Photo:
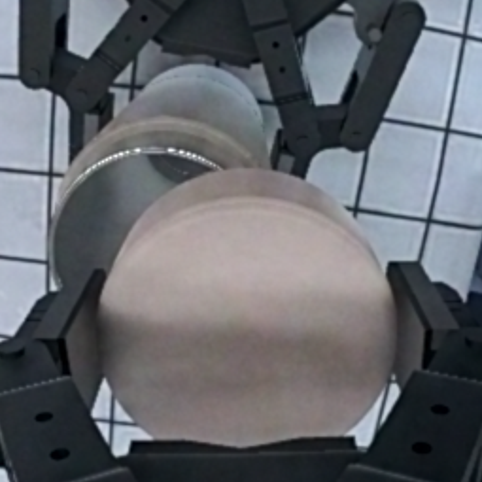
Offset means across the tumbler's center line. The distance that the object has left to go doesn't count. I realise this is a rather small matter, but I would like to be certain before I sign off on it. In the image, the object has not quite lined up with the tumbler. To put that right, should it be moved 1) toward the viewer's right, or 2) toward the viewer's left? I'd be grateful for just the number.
2
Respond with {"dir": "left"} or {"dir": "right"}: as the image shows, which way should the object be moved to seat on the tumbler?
{"dir": "left"}
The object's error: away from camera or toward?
Away from the camera.
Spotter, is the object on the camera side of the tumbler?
No
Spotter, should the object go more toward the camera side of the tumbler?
Yes
